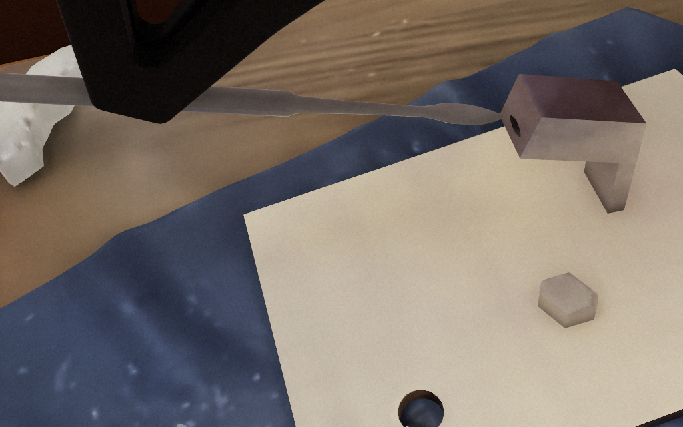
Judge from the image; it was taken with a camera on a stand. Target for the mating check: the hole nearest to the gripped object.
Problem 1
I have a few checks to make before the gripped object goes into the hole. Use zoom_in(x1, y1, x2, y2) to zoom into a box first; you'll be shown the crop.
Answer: zoom_in(400, 0, 620, 220)
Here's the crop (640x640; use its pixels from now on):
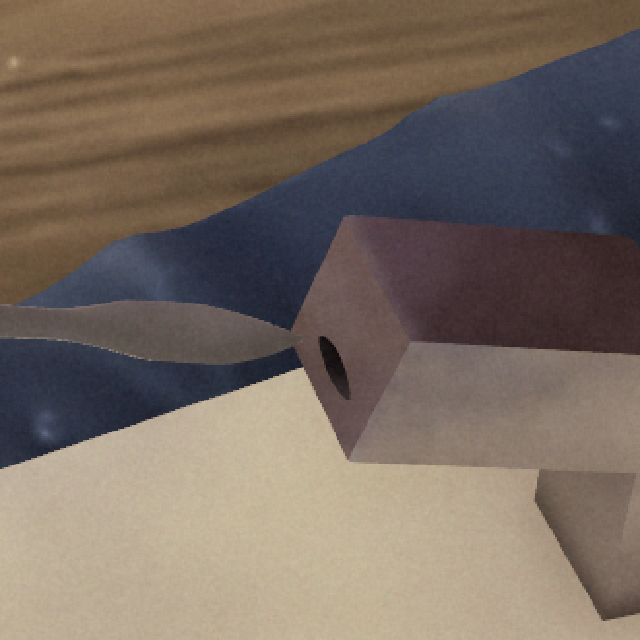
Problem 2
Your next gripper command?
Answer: Move the gripped object 2.1 mm down in the image and 9.1 mm farther from the camera. Then slide it straight in.
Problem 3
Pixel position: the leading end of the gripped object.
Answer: (302, 338)
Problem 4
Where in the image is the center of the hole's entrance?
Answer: (334, 366)
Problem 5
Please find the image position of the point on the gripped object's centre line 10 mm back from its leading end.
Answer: (186, 332)
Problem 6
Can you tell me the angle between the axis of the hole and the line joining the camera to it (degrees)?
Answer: 61.5
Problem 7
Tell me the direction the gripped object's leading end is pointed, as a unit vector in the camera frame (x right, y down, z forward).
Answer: [0.97, 0.01, 0.24]
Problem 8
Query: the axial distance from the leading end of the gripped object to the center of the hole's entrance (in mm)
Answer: 8.0
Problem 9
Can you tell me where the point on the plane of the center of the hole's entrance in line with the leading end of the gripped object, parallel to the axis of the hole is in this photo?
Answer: (393, 343)
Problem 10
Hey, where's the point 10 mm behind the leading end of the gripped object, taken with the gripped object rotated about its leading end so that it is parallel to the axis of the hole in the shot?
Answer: (185, 332)
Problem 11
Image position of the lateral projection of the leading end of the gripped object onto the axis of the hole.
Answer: (248, 361)
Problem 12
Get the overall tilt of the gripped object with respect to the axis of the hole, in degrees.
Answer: 0.7
